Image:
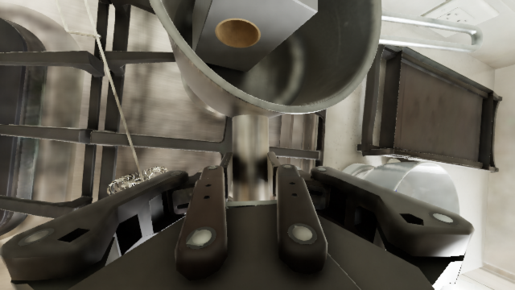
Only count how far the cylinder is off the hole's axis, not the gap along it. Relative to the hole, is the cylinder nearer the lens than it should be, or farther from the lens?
Farther

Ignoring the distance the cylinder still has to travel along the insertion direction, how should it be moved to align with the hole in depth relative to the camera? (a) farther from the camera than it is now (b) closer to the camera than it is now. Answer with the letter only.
b

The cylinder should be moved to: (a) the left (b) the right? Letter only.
a

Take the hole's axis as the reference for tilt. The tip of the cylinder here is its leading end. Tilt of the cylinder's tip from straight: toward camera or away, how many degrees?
Away, 3.2°
